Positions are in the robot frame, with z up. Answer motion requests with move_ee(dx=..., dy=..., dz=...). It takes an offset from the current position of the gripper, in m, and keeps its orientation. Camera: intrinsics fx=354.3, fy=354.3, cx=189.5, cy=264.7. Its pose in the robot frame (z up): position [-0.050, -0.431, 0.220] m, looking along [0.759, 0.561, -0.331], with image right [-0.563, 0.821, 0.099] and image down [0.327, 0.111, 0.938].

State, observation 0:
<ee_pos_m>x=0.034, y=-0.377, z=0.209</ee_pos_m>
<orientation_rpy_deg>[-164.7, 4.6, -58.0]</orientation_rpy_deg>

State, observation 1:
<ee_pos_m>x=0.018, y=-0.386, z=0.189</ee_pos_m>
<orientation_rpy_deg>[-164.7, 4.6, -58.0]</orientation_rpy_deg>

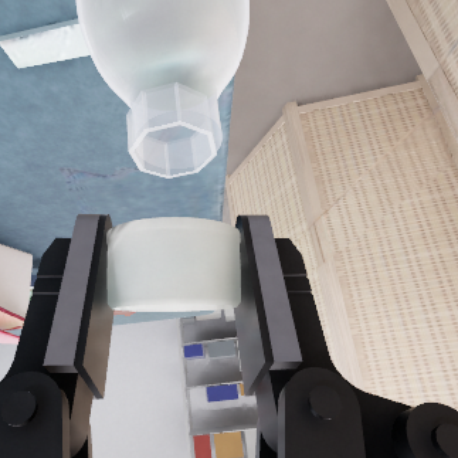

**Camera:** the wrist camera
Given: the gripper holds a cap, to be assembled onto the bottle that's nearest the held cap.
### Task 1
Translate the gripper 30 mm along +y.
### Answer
move_ee(dx=0.000, dy=0.030, dz=0.000)
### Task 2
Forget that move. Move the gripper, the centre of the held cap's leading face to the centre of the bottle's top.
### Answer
move_ee(dx=0.006, dy=0.007, dz=-0.031)
